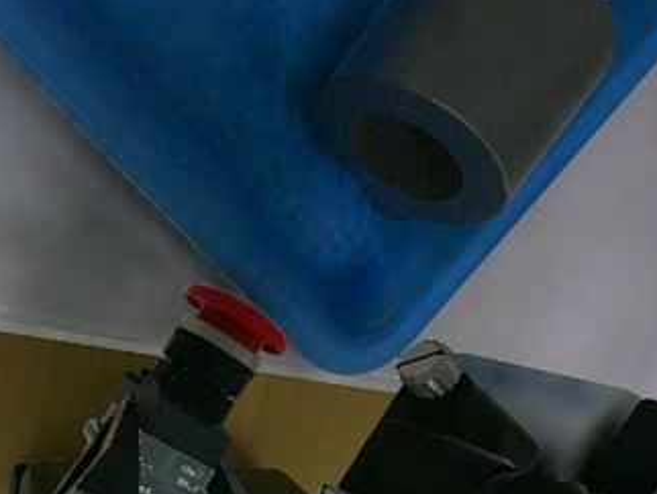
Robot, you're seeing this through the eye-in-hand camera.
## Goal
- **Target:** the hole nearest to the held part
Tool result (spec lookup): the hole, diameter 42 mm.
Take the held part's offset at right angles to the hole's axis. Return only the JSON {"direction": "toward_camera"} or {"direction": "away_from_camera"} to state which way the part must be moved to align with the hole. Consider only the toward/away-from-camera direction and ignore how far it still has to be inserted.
{"direction": "away_from_camera"}
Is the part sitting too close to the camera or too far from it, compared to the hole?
Too close
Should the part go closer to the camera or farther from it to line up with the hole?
Farther
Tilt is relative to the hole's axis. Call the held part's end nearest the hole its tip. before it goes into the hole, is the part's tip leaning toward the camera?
no
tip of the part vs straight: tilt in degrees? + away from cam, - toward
+5°
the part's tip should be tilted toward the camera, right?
yes
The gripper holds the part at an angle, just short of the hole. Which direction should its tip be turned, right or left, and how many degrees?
Right, 4 degrees
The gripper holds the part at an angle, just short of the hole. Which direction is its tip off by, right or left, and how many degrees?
Left, 4 degrees
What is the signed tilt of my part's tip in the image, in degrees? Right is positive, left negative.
-4°
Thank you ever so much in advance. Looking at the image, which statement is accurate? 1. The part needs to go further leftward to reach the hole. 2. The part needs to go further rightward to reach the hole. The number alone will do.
2
